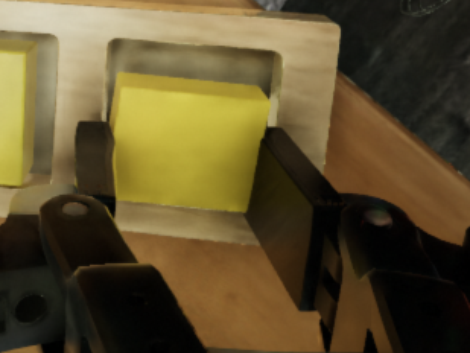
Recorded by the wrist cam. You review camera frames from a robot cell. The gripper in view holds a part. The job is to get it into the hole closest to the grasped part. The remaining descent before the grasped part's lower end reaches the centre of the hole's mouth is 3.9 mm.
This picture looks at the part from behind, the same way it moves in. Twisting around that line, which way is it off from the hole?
Clockwise.
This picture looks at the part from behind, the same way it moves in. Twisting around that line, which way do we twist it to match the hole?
Counterclockwise.
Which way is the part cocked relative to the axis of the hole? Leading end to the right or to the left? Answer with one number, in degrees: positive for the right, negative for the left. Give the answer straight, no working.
-8
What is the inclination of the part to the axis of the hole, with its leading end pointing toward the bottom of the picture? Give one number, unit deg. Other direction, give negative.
-8
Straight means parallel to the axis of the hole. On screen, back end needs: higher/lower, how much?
Higher, 8°
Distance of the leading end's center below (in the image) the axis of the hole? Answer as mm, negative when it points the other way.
0.5
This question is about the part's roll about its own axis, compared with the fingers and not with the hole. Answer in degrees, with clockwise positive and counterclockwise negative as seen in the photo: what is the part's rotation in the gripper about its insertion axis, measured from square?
+4°
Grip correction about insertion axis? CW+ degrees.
-4°
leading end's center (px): (177, 132)
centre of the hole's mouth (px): (187, 126)
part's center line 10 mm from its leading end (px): (185, 150)
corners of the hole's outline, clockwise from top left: (107, 36), (283, 50), (266, 215), (96, 196)
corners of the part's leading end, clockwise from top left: (114, 70), (258, 85), (238, 191), (100, 177)
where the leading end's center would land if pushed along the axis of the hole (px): (177, 127)
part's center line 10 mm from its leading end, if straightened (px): (178, 144)
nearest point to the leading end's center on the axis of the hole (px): (187, 130)
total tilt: 11 deg
